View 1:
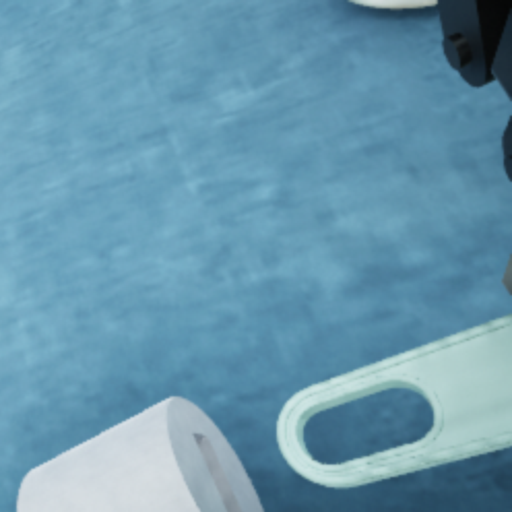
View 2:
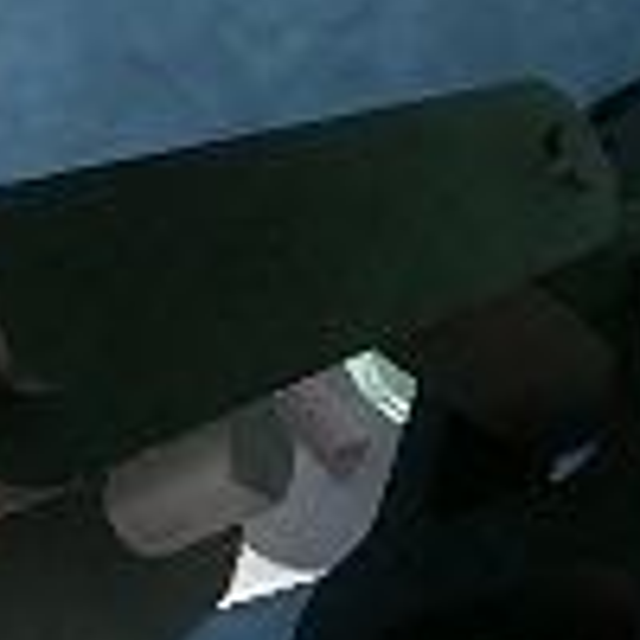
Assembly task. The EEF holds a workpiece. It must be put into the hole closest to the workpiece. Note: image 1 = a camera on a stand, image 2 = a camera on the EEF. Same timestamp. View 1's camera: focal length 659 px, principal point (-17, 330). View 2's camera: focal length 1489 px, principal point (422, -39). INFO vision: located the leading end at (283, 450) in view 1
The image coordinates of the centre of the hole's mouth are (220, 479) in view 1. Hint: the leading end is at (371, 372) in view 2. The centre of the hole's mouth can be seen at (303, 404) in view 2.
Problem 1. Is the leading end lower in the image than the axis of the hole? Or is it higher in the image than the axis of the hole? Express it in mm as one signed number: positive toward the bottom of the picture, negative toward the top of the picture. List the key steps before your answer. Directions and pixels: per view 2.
Leading end at (371, 372), hole at (303, 404)
Gap along the axis ≈ 14.9 mm
Pushed straight in, it lands at (301, 403)
Its miss has a component of 1.8 px toward the top of the picture
Scale that way ≈ 7.91 px/mm
Offset = 1.8 / 7.91 = 0.2 mm
=> -0.2
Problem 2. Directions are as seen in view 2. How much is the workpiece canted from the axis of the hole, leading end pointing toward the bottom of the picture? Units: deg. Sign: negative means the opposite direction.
-3
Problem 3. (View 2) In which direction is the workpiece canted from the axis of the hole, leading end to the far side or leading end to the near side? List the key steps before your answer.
If it were straight, the workpiece would be seen about 41° from end-on
It's seen about 48° from end-on
Its rear end leans 48 - 41 = 7° to the far side, so its leading end points to the near side
=> near side
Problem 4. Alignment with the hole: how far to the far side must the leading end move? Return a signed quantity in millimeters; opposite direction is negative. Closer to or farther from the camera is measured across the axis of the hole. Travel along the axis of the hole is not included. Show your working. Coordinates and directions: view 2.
View 2: leading end at (371, 372), hole at (303, 404)
View 1: leading end at (283, 450), hole at (220, 479)
Let g be the gap along the axis, d the offset away from view 2's camera, and s the offset downward in view 2
s ≈ -0.2 mm
In view 2 it looks 9.1 mm out along the axis: 0.63 g + 0.78 d = 9.1
In view 1 it looks 14.1 mm out along the axis: 0.95 g + 0.24 d - 0.19 s = 14.1
Solving: g = 14.9 mm, d = -0.4 mm
=> +0.4
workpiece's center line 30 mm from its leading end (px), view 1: (443, 401)
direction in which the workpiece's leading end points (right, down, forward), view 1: [-0.79, 0.39, 0.47]
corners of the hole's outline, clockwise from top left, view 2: (264, 320), (374, 438), (343, 489), (229, 368)
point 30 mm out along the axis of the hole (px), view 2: (452, 339)
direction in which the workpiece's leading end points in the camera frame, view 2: [-0.73, 0.40, 0.55]
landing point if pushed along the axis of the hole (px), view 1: (219, 478)
